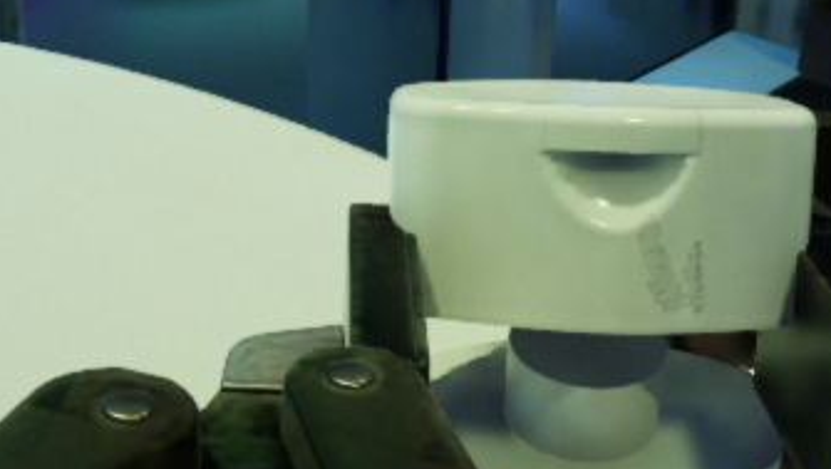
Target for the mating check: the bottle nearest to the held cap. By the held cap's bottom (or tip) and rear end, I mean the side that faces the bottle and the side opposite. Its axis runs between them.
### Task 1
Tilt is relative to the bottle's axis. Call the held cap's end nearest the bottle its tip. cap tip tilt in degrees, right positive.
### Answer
2
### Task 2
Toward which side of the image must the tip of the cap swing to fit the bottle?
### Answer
Left
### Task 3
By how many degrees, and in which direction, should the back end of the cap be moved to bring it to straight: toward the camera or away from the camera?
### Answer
19°, toward the camera
